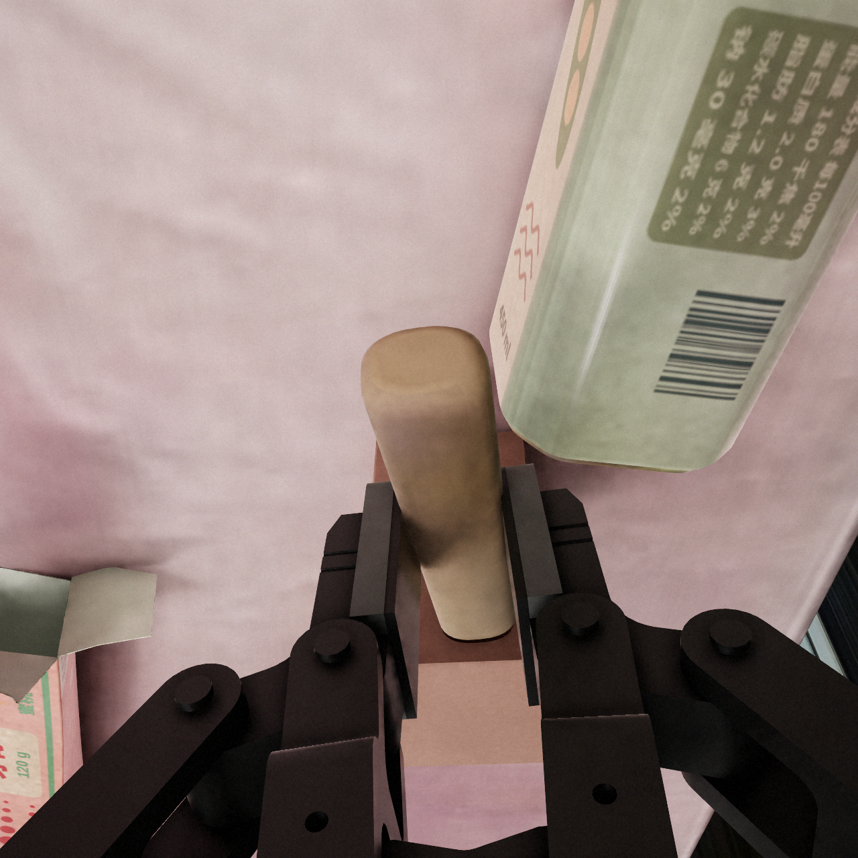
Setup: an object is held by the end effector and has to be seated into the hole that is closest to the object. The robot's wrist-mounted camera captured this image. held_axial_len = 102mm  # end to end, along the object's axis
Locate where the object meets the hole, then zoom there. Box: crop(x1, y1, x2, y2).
crop(240, 310, 710, 780)
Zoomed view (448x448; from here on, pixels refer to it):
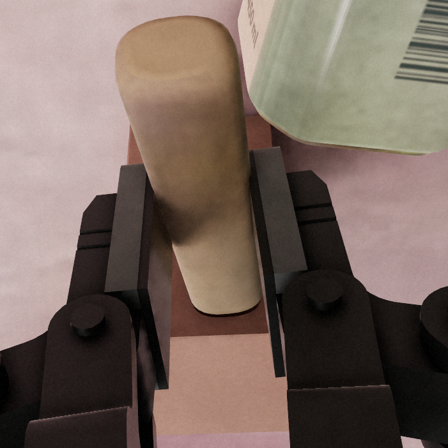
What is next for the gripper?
Swing the object's rear end 3° right and 17° away from the camera, pivoting on its leading end. Shift the object 10.7 mm away from the camera. Then push it straight in.
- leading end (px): (226, 288)
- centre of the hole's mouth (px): (226, 294)
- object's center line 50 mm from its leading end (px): (207, 202)
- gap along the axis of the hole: 16.9 mm
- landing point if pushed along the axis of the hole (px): (229, 328)
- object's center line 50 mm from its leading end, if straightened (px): (215, 140)
